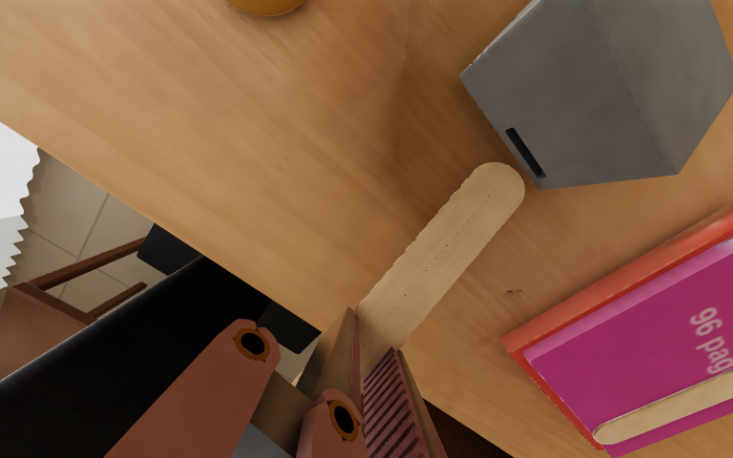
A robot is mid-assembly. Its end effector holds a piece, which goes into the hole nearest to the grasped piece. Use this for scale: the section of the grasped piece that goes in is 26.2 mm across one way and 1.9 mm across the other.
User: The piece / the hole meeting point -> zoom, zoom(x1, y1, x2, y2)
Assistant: zoom(310, 110, 610, 410)
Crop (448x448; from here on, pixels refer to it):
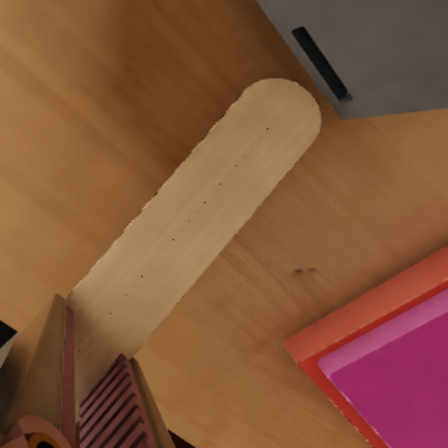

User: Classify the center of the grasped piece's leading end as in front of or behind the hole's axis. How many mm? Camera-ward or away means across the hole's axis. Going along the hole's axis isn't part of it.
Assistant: 7.6 mm behind

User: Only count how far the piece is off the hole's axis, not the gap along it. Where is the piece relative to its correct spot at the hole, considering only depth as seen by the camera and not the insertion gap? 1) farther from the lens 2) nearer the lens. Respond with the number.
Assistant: 1

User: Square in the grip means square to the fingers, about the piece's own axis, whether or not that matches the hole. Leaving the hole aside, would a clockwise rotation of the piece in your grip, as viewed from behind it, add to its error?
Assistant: No

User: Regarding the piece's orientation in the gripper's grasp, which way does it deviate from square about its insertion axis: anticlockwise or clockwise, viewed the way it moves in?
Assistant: Anticlockwise

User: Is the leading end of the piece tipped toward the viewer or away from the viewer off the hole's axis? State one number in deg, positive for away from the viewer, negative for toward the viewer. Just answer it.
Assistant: -6

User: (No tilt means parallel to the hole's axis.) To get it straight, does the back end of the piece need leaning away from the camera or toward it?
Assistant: Toward the camera

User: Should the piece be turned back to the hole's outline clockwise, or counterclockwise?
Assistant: clockwise

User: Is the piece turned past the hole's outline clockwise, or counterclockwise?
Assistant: counterclockwise

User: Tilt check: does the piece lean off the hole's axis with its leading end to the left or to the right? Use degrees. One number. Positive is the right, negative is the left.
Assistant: 1
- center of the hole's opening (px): (322, 66)
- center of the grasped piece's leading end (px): (302, 87)
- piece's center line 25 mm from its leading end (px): (251, 146)
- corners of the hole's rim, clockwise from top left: (290, 31), (303, 25), (354, 100), (340, 102)
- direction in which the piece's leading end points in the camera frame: [0.66, -0.75, 0.04]
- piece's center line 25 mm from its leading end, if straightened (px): (254, 144)
